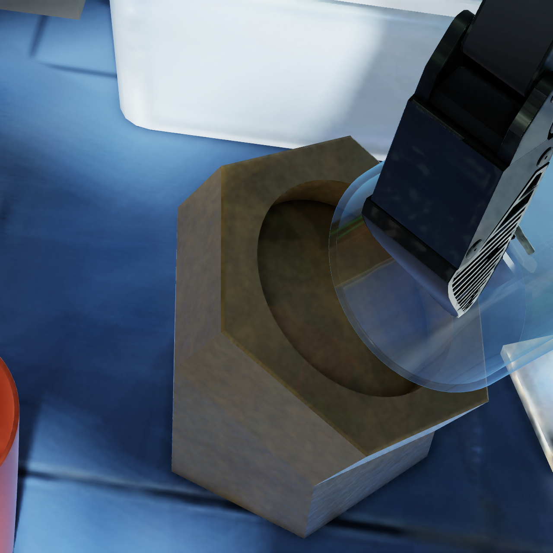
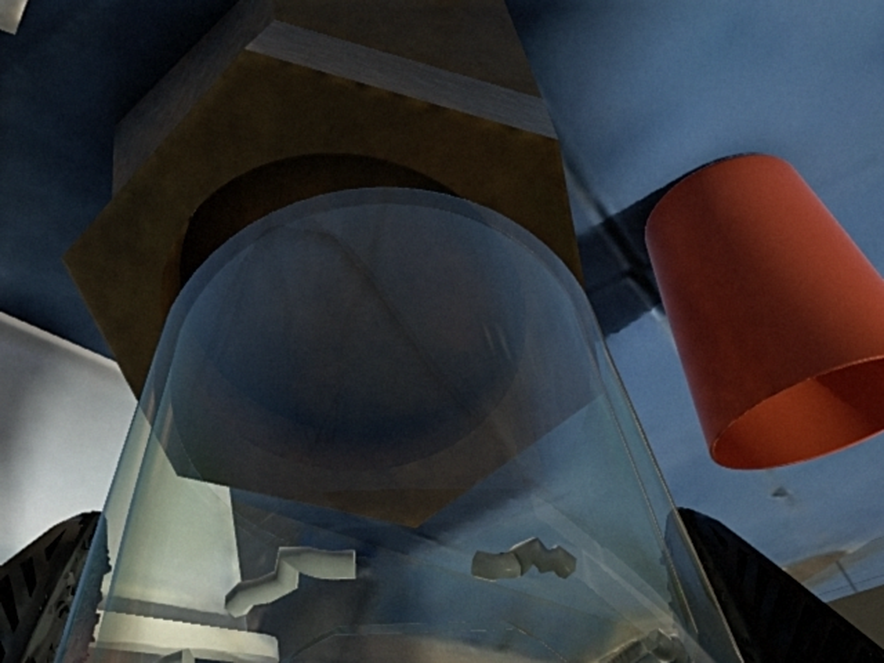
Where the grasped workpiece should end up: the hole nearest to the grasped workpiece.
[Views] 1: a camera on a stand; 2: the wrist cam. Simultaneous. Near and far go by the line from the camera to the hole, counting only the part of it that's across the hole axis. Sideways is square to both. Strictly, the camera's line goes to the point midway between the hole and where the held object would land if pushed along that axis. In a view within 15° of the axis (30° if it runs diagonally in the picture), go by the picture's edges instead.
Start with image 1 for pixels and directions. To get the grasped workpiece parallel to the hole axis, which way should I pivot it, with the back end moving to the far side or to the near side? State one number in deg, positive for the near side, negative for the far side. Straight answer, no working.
-6
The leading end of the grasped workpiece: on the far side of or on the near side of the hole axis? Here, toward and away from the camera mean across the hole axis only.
near side
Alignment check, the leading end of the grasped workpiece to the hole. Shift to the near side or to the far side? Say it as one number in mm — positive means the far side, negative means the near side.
11.1
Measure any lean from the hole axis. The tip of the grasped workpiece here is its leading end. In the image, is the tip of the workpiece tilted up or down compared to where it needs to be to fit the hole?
up
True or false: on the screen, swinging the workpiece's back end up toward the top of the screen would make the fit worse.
False
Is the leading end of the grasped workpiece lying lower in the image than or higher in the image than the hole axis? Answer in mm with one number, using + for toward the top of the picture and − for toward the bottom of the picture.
-10.7
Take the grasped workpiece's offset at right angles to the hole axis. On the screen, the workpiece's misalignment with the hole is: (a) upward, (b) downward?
(b) downward
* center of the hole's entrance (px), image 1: (358, 285)
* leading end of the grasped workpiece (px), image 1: (433, 274)
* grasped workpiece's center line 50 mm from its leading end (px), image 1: (538, 211)
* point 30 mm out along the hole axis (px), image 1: (413, 245)
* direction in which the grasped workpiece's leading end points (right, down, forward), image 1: [-0.48, 0.34, 0.81]
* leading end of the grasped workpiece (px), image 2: (385, 400)
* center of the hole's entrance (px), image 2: (344, 329)
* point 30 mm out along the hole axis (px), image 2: (325, 413)
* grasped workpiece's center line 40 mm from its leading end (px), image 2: (397, 581)
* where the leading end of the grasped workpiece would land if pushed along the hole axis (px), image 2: (398, 289)
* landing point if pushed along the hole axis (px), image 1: (357, 326)
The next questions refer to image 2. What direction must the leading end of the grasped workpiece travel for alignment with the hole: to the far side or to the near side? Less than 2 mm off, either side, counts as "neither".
far side
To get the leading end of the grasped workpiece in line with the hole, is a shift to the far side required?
yes
